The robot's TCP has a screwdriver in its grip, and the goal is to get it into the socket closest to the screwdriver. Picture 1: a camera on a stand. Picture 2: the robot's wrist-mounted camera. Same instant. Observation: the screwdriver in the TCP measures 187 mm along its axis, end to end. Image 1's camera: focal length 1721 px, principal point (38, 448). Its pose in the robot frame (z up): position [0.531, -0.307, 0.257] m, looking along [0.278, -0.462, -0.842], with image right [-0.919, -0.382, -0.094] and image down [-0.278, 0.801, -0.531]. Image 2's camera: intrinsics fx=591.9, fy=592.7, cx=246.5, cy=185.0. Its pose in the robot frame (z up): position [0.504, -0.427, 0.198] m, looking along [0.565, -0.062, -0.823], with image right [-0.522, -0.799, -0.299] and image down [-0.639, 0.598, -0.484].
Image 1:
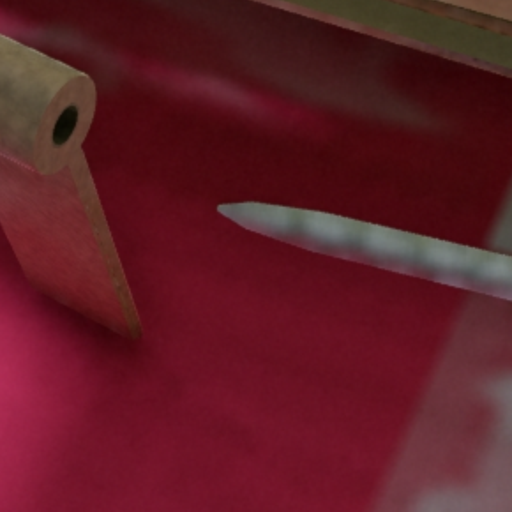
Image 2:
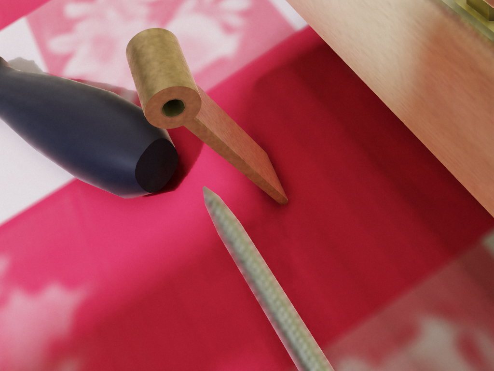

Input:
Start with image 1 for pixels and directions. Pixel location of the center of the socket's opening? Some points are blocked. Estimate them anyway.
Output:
(65, 125)

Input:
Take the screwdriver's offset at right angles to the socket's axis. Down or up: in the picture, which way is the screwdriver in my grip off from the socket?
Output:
down

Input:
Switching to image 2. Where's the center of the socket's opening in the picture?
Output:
(173, 108)

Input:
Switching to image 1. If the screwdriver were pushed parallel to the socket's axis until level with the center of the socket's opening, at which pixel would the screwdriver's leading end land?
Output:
(67, 134)

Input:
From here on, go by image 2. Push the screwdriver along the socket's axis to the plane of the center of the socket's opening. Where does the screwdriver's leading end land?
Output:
(177, 112)

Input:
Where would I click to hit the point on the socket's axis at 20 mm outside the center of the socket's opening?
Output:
(198, 178)

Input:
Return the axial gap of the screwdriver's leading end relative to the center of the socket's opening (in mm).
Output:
21.5

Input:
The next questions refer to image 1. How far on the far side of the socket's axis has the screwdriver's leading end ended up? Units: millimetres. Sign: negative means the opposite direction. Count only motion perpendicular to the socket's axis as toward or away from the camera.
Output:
1.5

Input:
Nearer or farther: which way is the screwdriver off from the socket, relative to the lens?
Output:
Farther

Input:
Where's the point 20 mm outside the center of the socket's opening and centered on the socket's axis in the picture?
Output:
(206, 193)

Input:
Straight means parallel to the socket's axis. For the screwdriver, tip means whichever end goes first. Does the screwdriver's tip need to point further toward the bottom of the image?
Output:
No

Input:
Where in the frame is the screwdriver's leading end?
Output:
(218, 207)

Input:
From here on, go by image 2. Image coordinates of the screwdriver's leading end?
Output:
(204, 187)

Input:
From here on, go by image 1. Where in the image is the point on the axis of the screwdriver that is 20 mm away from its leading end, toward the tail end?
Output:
(385, 247)

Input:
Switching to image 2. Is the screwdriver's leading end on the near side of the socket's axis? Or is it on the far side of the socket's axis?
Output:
far side

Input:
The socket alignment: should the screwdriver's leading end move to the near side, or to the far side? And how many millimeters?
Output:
1.6 mm to the near side

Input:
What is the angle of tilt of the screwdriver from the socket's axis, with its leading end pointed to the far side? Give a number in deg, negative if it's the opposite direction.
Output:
8

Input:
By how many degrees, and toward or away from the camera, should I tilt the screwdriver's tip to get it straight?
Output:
8 degrees, toward the camera.

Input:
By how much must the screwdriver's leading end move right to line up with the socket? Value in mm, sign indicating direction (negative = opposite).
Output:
-0.5
